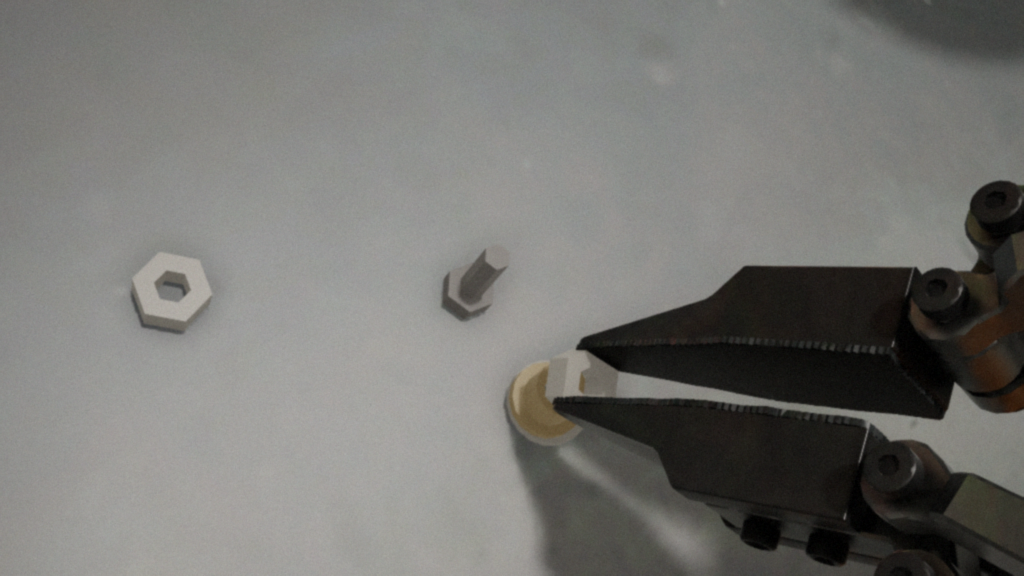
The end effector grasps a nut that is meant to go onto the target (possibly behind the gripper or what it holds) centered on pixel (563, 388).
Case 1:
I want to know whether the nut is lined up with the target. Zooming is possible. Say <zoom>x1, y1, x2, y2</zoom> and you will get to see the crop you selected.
<zoom>510, 310, 630, 430</zoom>
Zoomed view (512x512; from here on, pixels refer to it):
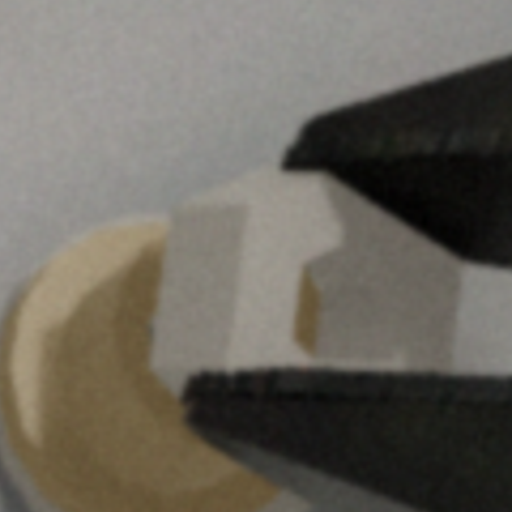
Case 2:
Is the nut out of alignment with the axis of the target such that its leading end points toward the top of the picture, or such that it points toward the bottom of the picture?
up
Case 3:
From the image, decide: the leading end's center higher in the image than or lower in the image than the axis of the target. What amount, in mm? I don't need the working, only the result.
0.3 mm lower
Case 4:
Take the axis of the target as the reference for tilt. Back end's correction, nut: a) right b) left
b
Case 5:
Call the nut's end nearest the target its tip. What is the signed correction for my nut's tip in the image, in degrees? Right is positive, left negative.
16.4°
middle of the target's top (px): [226, 335]
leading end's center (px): [269, 312]
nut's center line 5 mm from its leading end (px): [348, 312]
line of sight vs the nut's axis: 38.6 deg
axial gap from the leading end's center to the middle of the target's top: 4.8 mm
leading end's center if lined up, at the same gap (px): [270, 304]
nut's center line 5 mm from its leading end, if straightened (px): [318, 278]
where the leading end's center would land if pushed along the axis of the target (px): [224, 342]
